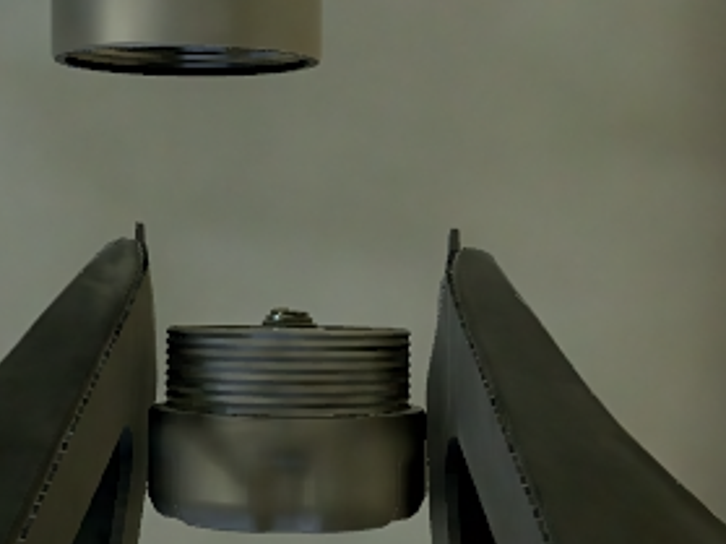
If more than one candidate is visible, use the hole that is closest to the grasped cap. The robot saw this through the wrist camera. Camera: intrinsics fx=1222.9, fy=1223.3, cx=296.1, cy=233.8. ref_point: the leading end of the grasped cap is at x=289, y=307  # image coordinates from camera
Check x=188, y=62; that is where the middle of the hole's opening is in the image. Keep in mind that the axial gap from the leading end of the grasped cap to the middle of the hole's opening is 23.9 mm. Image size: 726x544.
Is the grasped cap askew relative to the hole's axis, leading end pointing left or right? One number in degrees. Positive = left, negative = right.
-1
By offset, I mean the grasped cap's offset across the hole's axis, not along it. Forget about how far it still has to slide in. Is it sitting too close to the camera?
Yes
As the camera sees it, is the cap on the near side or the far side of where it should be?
the near side
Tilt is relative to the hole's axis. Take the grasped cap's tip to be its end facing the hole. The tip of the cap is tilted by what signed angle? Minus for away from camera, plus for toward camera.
-5°
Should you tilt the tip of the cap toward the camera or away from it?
toward
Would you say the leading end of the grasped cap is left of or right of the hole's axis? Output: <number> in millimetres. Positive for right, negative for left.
9.8
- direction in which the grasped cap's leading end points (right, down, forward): [0.01, -1.00, 0.06]
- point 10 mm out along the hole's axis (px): x=188, y=164
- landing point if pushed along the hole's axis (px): x=289, y=59
